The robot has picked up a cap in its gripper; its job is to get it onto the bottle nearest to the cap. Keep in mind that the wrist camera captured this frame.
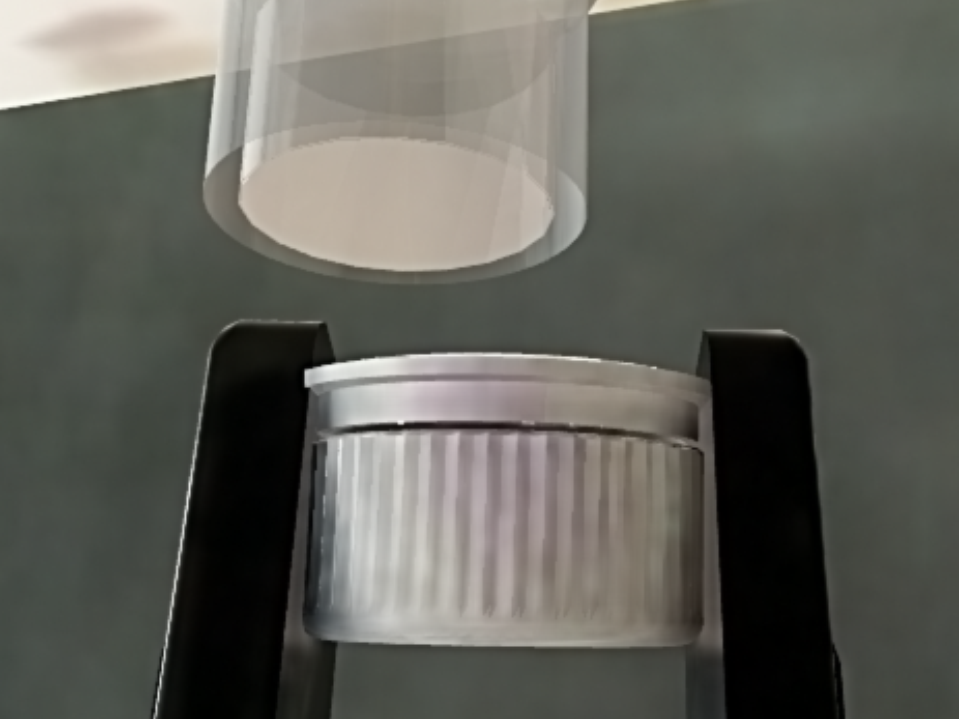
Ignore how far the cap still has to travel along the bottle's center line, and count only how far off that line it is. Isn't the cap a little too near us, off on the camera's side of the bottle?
Yes
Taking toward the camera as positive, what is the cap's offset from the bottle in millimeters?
5.5 mm
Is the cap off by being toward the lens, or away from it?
Toward the lens, 5.5 mm.
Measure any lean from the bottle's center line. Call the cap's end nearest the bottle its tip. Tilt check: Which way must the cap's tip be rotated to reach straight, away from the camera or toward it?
The tip must be rotated 12° away from the camera.
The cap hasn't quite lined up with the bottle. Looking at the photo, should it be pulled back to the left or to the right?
It should be pulled back to the left.
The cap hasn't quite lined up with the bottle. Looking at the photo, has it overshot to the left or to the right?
It has overshot to the right.
